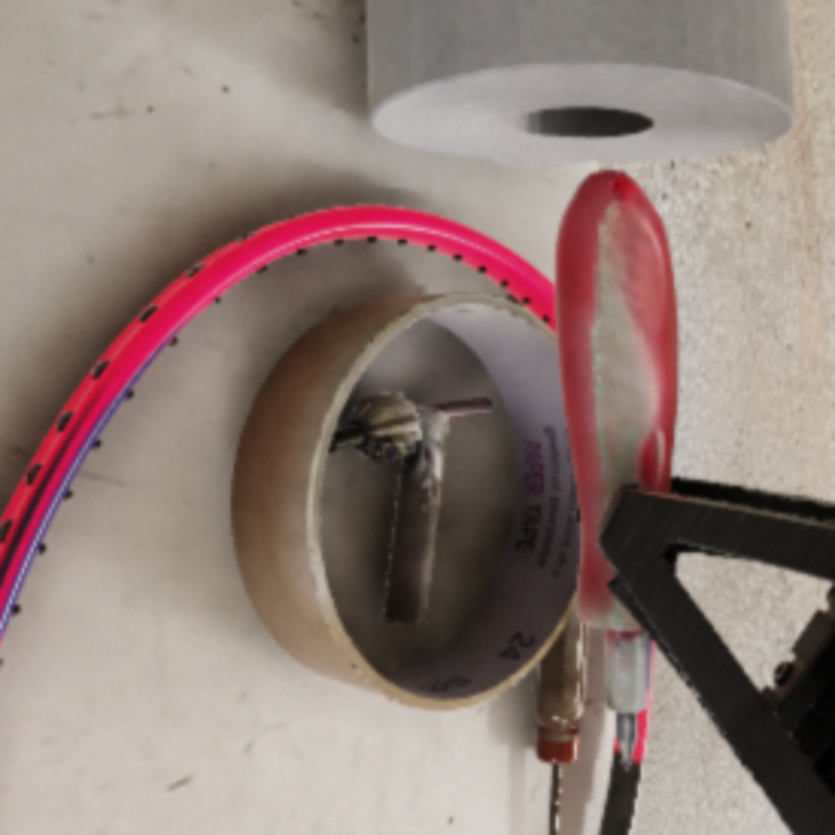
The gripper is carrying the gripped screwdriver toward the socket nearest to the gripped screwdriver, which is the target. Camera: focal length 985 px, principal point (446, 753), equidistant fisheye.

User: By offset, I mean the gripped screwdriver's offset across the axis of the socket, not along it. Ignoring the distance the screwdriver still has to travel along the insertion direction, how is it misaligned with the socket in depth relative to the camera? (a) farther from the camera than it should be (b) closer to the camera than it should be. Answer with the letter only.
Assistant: b
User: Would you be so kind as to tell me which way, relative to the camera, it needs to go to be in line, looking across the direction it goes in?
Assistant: Away from the camera
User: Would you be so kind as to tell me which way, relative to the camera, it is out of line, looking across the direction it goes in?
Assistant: Toward the camera
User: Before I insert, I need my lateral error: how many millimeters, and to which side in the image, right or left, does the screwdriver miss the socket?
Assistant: 4.0 mm, right
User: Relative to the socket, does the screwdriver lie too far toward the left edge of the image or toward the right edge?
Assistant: It lies too far toward the right edge.
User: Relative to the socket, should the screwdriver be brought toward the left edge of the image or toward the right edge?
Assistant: It should be brought toward the left edge.
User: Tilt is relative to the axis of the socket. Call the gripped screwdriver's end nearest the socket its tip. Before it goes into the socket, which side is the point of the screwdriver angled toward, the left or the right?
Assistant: It's angled toward the left.
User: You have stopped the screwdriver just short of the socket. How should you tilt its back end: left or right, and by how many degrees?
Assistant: Left, 3°
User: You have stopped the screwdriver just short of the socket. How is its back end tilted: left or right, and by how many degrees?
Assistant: Right, 3°
